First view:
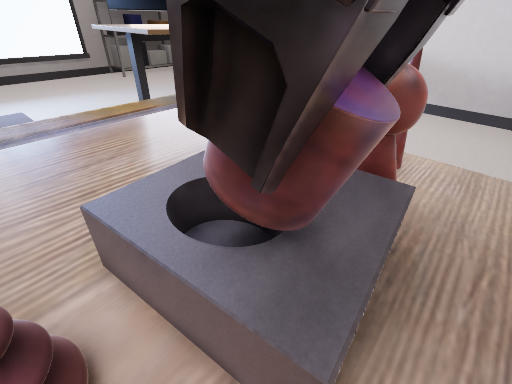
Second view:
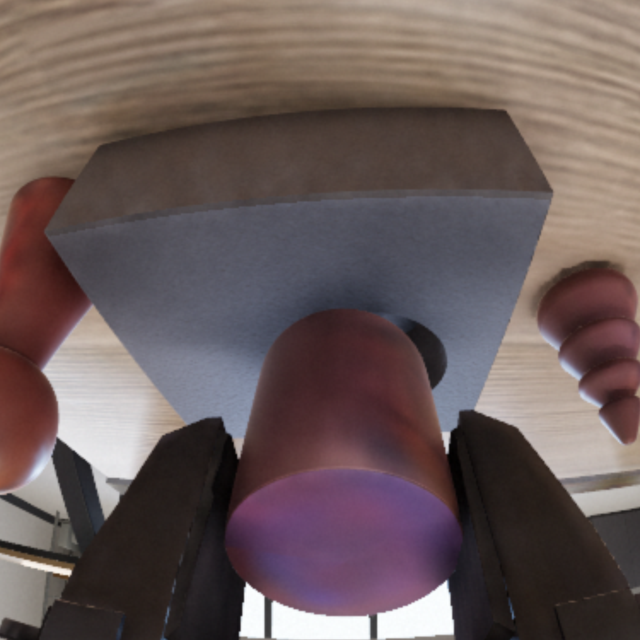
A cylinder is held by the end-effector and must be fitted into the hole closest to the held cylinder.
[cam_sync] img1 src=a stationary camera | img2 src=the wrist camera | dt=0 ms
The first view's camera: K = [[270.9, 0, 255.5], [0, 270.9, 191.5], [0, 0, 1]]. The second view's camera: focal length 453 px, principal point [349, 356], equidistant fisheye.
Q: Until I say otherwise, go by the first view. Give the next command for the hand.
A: Swing the cylinder's back end 18° to the left and 16° further from the camera, pivoting on its leading end. Move the cylinder 11.5 mm to the left and 2.8 mm further from the camera. Then push it straight in.
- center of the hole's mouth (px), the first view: [227, 204]
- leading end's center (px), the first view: [260, 180]
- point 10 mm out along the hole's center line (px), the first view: [226, 180]
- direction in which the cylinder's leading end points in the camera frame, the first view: [-0.35, 0.62, 0.70]
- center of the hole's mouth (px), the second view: [365, 371]
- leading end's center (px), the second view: [343, 394]
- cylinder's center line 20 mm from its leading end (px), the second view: [343, 463]
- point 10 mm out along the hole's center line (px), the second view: [367, 408]
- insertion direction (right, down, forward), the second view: [-0.01, -0.84, 0.54]
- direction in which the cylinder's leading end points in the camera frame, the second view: [0.00, -0.54, 0.84]
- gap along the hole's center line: 11.8 mm
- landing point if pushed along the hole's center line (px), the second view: [343, 348]
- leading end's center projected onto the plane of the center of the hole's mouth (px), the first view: [259, 209]
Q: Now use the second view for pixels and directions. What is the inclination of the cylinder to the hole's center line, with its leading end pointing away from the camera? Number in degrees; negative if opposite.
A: 24
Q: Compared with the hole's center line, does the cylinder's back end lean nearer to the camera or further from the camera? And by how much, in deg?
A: 24° nearer
